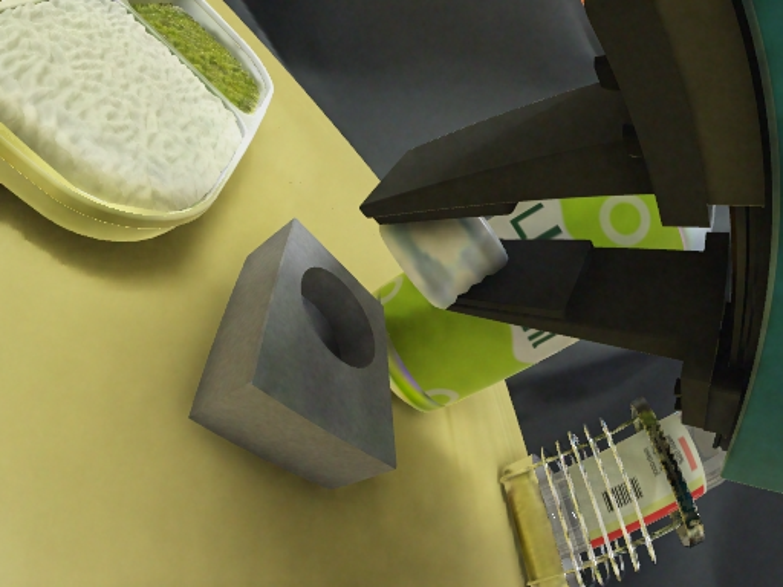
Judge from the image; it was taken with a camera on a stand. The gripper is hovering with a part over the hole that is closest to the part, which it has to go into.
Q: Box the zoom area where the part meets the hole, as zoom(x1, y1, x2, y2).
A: zoom(200, 140, 510, 450)
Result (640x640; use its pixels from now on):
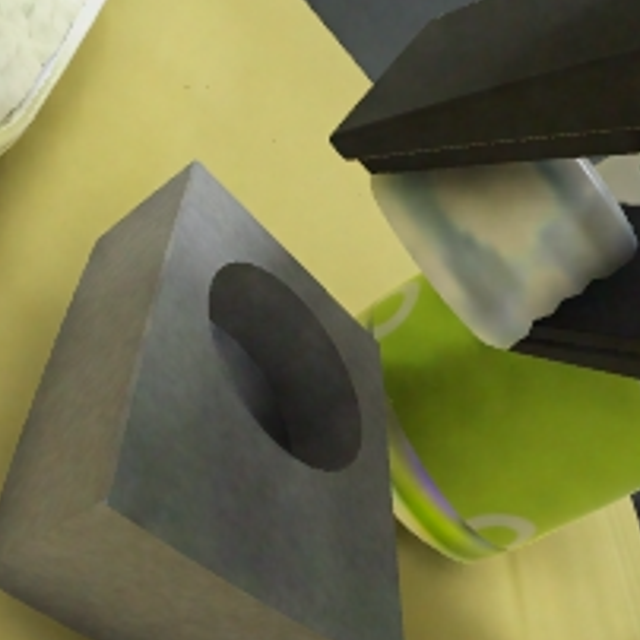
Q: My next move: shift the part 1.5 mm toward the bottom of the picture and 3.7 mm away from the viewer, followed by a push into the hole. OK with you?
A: Not yet. That move goes the wrong way. Tilt the part's back end 5 deg toward the bottom of the picture and 7 deg toward the viewer, pivoting on its leading end. Move the part 1.5 mm toward the bottom of the picture and 3.7 mm toward the viewer. Then slide it straight in.
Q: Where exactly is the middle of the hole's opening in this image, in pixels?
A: (290, 363)
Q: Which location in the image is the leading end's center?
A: (433, 262)
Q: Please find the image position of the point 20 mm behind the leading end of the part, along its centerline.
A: (558, 169)
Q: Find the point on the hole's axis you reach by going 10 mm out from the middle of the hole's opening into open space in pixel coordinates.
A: (349, 327)
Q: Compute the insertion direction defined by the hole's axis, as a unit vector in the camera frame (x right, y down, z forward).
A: [-0.81, 0.49, 0.32]
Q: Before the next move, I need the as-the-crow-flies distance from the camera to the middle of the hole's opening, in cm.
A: 10.6 cm
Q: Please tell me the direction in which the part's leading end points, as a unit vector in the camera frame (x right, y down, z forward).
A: [-0.79, 0.58, 0.20]
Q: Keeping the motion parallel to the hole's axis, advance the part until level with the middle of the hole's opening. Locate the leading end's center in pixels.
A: (295, 347)
